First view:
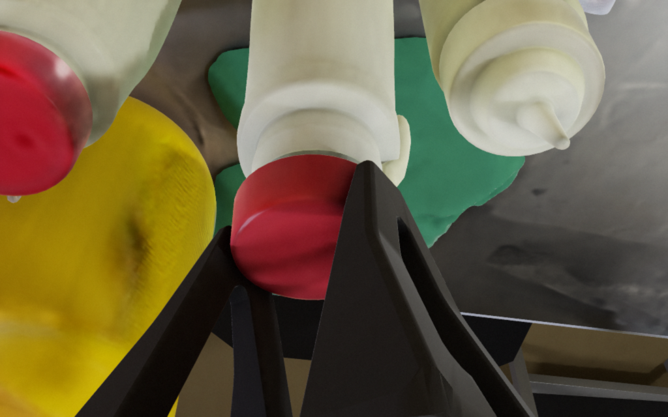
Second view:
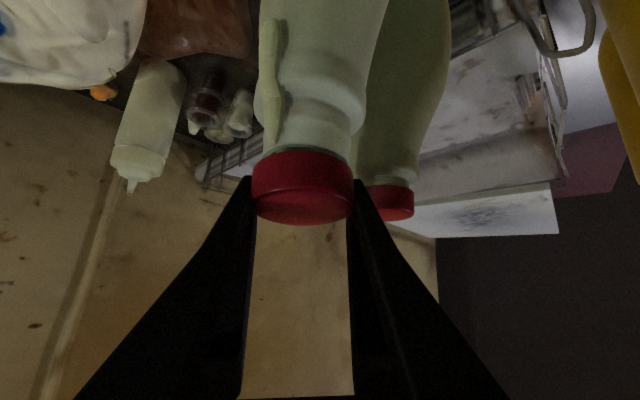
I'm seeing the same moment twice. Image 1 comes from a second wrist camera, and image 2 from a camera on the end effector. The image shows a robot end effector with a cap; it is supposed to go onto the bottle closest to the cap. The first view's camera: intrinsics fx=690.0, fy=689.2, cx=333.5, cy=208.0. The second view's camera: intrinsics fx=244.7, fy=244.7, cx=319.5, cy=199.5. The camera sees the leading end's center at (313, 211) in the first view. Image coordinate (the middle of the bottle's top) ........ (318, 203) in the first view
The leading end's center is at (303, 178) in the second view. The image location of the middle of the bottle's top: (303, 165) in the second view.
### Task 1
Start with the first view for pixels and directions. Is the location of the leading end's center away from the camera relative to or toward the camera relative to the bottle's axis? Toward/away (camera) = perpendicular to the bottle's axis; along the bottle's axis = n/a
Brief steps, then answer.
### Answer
The first view: leading end at (313, 211), bottle at (318, 203)
The second view: leading end at (303, 178), bottle at (303, 165)
Let g be the gap along the axis, d the offset away from the first view's camera, and s the offset to the right in the first view
s ≈ -1.3 mm
In the first view it looks 1.9 mm out along the axis: 0.64 g + 0.77 d = 1.9
In the second view it looks 4.9 mm out along the axis: 0.91 g - 0.34 d - 0.24 s = 4.9
Solving: g = 4.6 mm, d = -1.3 mm
Answer: Toward

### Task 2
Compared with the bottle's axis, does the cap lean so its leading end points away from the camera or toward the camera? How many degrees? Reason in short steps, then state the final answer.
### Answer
Leading end at (313, 211)
10 mm back along its center line: (312, 243)
If it were straight, that would be at (311, 239)
The difference has a component of 4.0 px away from the camera
At about 3.15 px/mm, that's 4.0 / 3.15 = 1.3 mm
Its back end leans asin(1.3 / 10) = 7° that way, so its leading end points toward the camera
Answer: Toward, 7°

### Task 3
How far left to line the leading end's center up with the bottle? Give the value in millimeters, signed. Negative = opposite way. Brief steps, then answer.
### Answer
Leading end at (313, 211), bottle at (318, 203)
Gap along the axis ≈ 4.6 mm
Pushed straight on, it lands at (313, 199)
Its miss has a component of 5.1 px left
Scale that way ≈ 4.03 px/mm
Offset = 5.1 / 4.03 = 1.3 mm
Answer: -1.3

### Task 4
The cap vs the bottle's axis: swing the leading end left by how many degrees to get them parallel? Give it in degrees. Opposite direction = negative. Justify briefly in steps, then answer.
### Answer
Leading end at (313, 211)
10 mm back along its center line: (312, 243)
If it were straight, that would be at (311, 239)
The difference has a component of 1.1 px right
At about 4.31 px/mm, that's 1.1 / 4.31 = 0.3 mm
Its back end leans asin(0.3 / 10) = 2° that way, so its leading end points left
Answer: -2

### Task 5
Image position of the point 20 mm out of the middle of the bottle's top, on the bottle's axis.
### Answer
(316, 260)

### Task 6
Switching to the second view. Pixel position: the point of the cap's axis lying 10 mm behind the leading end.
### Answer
(302, 202)

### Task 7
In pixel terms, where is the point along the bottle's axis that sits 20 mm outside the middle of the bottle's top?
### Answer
(299, 216)

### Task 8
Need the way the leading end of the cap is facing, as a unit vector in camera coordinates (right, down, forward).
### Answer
[0.00, -0.92, 0.39]

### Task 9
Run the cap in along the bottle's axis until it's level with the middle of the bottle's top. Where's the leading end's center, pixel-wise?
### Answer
(304, 167)

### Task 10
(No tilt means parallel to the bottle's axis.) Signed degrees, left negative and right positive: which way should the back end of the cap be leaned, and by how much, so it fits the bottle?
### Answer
-3°
